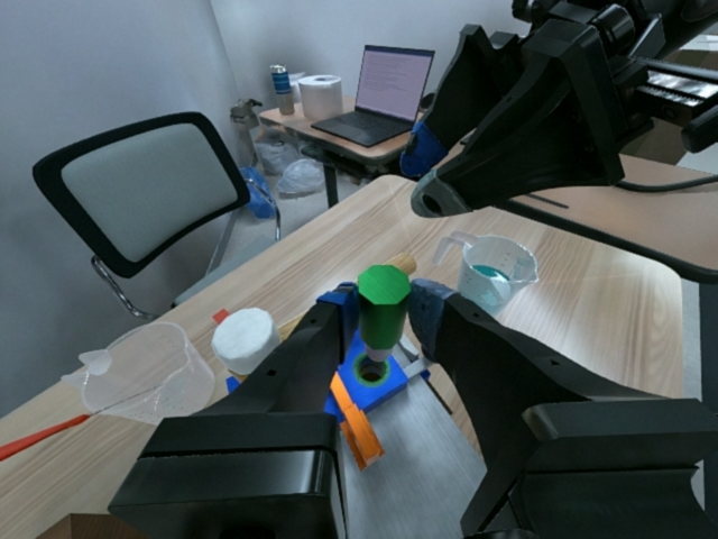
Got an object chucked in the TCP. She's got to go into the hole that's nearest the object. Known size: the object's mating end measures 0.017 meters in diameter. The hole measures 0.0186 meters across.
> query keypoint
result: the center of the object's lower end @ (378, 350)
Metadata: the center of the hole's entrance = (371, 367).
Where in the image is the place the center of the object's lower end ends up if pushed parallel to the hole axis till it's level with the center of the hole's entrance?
(377, 372)

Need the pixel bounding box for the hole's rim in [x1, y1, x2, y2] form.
[357, 354, 385, 381]

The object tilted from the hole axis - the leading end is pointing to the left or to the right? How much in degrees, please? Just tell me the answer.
1° left

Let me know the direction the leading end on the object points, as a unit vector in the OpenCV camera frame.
[0.02, 0.68, 0.73]

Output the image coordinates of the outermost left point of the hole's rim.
(357, 367)

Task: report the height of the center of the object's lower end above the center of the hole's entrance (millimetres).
33

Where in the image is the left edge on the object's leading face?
(366, 349)

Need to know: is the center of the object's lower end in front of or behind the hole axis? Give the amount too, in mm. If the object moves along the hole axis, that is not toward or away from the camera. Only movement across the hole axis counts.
3 mm in front

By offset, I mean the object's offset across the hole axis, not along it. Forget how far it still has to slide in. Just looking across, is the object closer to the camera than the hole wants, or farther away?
closer

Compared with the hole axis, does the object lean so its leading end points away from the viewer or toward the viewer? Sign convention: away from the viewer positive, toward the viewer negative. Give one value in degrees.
1
